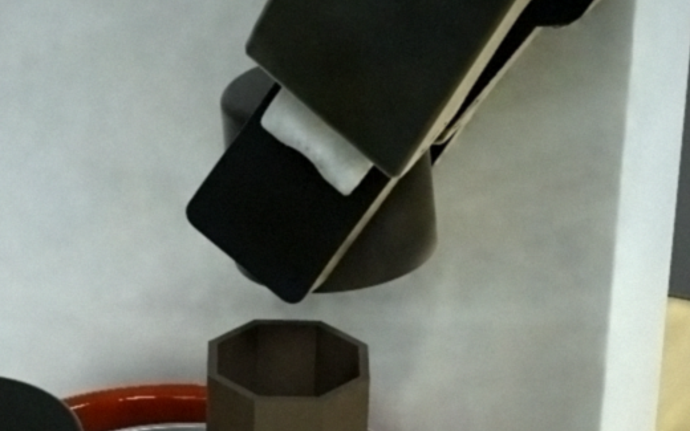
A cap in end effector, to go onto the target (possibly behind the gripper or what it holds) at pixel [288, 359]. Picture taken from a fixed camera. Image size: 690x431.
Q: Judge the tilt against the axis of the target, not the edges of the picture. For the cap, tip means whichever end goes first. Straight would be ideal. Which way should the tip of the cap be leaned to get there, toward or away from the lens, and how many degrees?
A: Away from the lens, 5°

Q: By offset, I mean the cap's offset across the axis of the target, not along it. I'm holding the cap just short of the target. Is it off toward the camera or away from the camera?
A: It's off away from the camera.

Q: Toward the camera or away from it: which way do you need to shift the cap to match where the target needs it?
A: Toward

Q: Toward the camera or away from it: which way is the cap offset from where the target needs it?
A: Away

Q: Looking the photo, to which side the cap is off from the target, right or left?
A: Right

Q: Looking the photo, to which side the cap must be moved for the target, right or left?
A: Left

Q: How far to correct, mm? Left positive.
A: 6.6 mm

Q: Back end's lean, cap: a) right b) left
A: b

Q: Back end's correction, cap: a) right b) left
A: a
